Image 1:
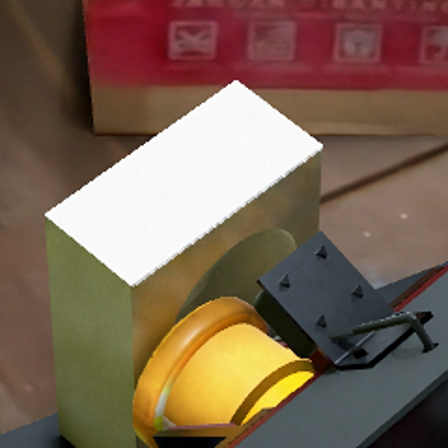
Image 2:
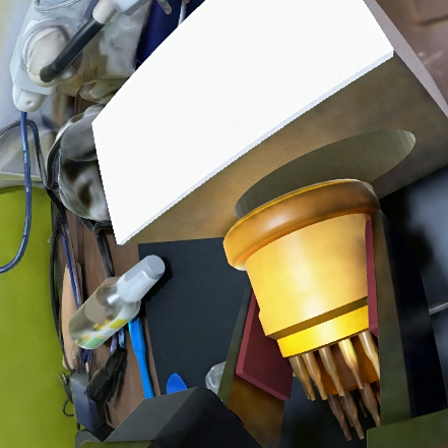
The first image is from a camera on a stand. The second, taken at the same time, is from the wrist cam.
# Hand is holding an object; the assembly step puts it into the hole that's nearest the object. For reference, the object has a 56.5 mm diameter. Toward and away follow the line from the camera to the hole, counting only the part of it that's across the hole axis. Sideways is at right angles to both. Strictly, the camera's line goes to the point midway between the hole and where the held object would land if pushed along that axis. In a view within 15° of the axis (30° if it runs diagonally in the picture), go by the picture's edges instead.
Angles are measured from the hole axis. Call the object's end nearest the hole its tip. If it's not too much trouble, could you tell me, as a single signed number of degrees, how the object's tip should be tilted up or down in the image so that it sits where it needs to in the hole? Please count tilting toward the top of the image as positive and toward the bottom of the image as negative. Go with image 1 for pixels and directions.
+3°
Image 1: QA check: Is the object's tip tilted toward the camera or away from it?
The tip is tilted 2° away from the camera.
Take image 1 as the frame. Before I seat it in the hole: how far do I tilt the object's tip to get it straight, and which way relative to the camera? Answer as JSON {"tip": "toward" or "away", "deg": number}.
{"tip": "toward", "deg": 2}
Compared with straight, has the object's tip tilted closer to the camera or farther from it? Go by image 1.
Farther from the camera.
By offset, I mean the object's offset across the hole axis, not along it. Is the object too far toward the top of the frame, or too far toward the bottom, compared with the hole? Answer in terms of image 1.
Too far toward the bottom
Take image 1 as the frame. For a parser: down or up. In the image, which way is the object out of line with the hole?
down
